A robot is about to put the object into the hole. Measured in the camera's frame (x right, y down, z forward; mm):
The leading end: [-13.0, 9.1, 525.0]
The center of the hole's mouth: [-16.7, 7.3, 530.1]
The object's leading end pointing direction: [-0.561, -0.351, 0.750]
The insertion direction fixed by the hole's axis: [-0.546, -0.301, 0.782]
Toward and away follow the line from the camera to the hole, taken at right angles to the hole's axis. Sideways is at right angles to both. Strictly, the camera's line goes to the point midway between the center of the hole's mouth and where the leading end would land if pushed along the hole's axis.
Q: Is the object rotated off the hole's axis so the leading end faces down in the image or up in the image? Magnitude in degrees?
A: Up, 2°

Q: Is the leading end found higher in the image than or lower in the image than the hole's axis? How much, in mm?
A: Higher, 0.2 mm

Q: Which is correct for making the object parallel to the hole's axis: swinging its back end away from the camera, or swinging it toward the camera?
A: Toward
